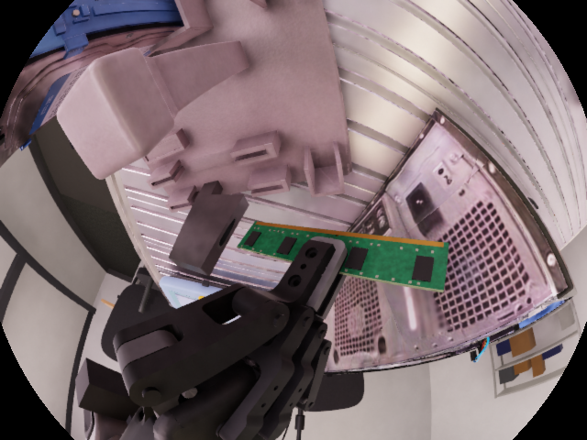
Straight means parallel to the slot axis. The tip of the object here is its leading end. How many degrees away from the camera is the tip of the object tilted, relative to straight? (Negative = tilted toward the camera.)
14.8°

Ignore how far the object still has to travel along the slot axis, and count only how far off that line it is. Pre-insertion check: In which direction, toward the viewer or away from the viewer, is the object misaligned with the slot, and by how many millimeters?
Toward the viewer, 2.2 mm

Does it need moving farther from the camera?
Yes.

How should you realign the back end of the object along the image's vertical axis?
Tilt it up
